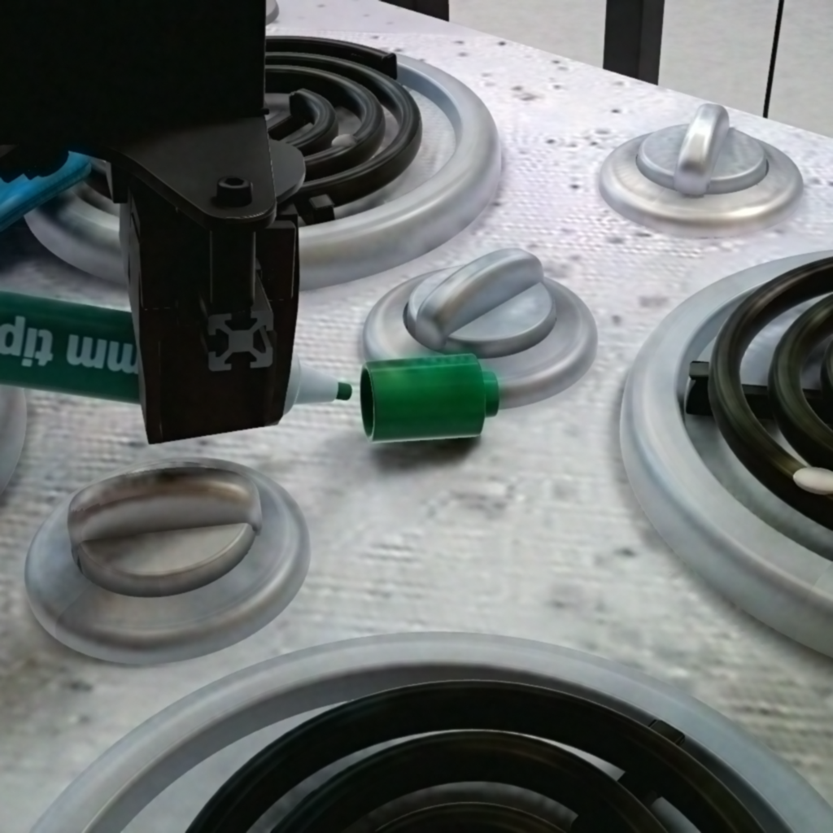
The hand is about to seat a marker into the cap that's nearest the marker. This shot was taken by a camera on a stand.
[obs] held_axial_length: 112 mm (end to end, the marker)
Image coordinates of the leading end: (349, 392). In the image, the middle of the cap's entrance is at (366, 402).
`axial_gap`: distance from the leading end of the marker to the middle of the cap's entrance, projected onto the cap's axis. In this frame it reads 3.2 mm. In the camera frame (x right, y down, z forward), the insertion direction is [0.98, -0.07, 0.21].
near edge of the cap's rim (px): (372, 402)
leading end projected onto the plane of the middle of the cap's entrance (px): (365, 391)
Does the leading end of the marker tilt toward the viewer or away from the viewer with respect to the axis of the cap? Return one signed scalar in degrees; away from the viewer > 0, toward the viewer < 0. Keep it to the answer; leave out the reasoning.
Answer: 13
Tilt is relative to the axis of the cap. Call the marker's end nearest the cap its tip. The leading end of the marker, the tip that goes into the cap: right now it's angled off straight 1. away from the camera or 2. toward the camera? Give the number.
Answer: 1
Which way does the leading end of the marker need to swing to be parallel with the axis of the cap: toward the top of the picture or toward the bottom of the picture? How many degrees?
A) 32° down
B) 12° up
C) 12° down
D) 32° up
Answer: B
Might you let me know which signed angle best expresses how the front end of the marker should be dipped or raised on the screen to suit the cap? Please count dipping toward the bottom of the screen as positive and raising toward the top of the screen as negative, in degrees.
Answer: -12°
